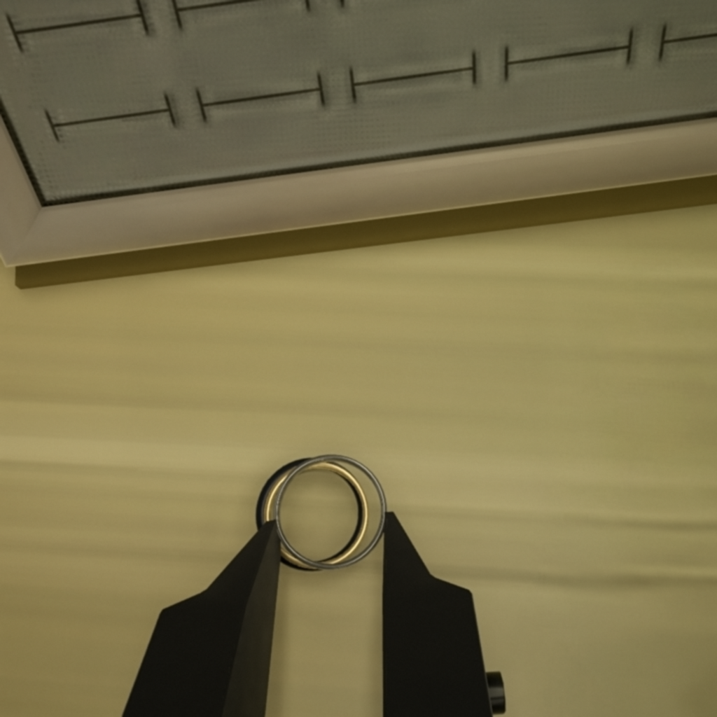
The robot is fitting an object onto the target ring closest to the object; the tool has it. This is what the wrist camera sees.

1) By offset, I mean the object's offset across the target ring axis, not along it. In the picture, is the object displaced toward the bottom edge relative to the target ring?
Yes

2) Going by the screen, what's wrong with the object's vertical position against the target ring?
It's low

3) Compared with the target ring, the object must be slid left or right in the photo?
Left

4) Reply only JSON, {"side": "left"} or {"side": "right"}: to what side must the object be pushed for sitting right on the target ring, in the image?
{"side": "left"}
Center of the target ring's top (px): (315, 513)
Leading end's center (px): (331, 512)
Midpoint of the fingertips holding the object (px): (331, 518)
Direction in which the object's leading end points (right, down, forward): [0.07, 0.31, 0.95]

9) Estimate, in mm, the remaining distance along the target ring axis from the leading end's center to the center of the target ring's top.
Can't tell exactly from nearly end-on: roughly 5 to 22 mm. A side view would settle it.
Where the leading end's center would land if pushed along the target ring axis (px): (336, 518)
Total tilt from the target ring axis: 1.3 deg
